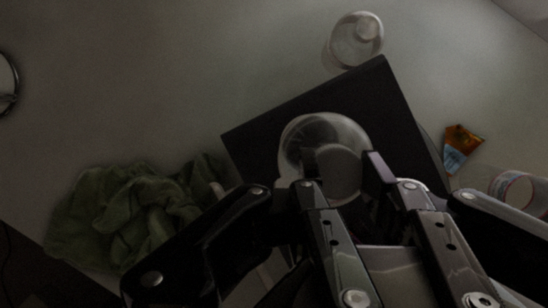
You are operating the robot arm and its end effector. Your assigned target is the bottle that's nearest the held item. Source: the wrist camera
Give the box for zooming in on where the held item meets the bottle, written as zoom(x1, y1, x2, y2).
zoom(290, 110, 390, 210)
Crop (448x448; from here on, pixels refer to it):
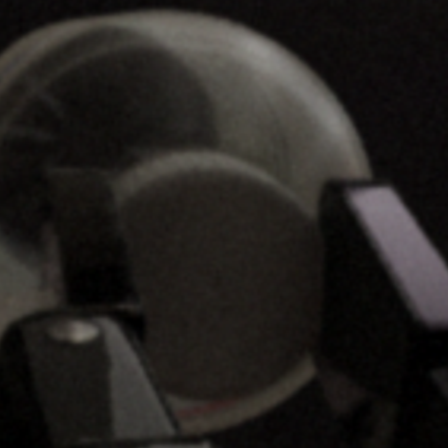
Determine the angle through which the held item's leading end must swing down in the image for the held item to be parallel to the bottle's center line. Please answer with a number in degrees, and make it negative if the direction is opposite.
-0.5
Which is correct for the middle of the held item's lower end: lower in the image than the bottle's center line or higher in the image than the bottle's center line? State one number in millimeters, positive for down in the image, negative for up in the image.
-1
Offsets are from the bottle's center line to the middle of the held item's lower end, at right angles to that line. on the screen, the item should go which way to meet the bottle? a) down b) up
a
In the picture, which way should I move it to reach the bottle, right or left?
right
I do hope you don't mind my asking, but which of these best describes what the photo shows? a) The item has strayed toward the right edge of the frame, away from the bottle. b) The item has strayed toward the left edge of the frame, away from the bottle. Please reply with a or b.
b
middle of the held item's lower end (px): (194, 267)
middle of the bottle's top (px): (192, 260)
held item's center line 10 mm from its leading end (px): (208, 281)
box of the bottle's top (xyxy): [81, 149, 305, 369]
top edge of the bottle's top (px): (195, 148)
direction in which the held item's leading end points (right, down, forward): [0.02, -0.11, 0.99]
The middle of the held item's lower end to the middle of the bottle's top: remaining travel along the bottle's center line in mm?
Hard to tell from nearly end-on: roughly 0 to 18 mm. A look from the side would help.
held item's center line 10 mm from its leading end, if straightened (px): (207, 282)
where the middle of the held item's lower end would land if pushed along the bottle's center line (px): (179, 249)
